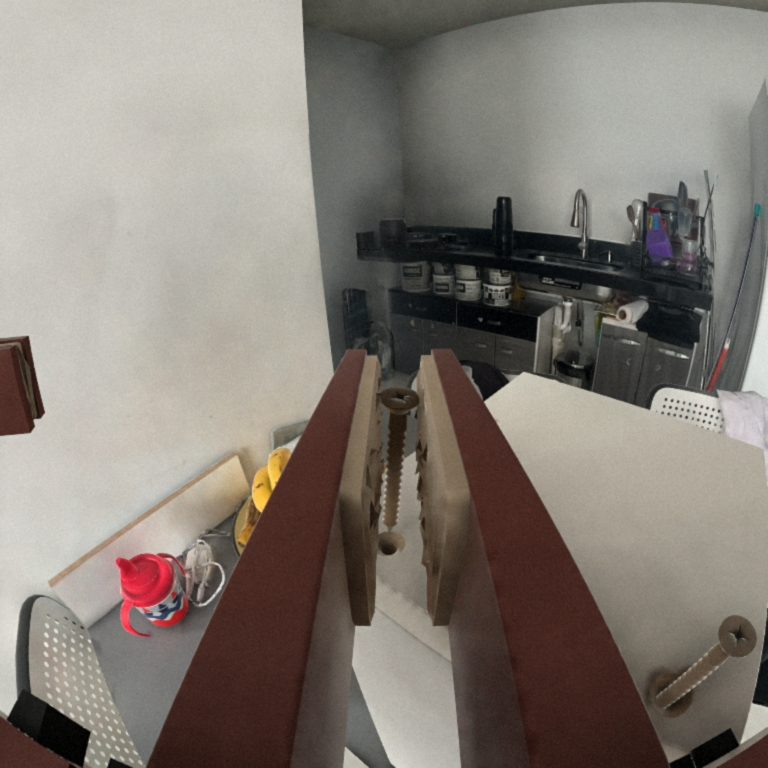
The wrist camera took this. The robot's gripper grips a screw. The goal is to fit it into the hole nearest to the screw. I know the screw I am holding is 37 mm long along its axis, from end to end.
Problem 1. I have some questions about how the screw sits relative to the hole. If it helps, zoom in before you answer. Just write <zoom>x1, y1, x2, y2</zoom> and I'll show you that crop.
<zoom>320, 410, 470, 560</zoom>
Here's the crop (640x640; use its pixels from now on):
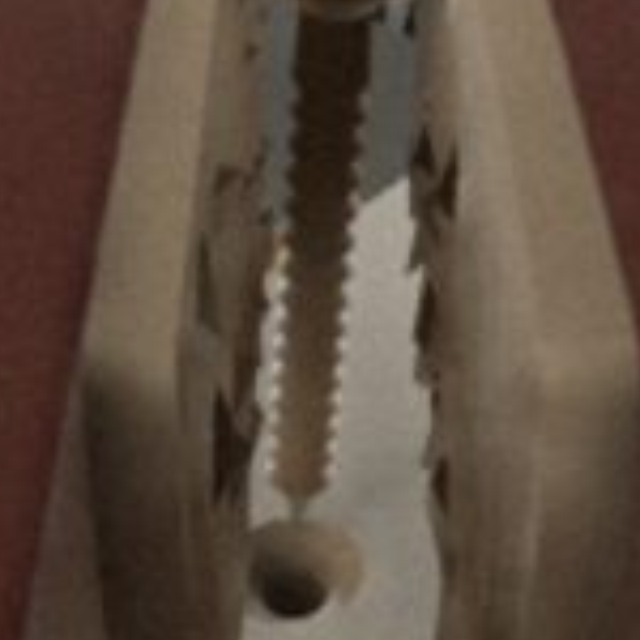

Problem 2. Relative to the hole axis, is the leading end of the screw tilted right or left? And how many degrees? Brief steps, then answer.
Leading end at x=294, y=530
30 mm back along its center line: x=331, y=74
If it were straight, that would be at x=255, y=64
The difference has a component of 74.0 px right
At about 23.22 px/mm, that's 74.0 / 23.22 = 3.2 mm
Its rear end leans asin(3.2 / 30) = 6° that way, so its leading end points left
Final answer: 6 degrees left

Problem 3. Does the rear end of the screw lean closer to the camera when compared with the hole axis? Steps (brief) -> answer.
If it were straight, the screw would be seen about 42° from end-on
It's seen about 40° from end-on
Its rear end leans 42 - 40 = 2° closer to the camera, so its leading end points farther from the camera
Final answer: Yes

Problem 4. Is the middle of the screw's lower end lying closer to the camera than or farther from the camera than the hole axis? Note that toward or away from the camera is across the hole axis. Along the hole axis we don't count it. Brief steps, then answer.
Leading end at x=294, y=530, hole at x=292, y=569
Gap along the axis ≈ 1.2 mm
Pushed straight in, it lands at x=296, y=544
Its miss has a component of 24.9 px farther from the camera
Scale that way ≈ 13.66 px/mm
Offset = 24.9 / 13.66 = 1.8 mm
Final answer: Farther
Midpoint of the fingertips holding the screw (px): x=337, y=0
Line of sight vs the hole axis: 41 degrees
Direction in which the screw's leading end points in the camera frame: [-0.04, 0.88, 0.46]
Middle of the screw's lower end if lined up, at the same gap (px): x=291, y=555
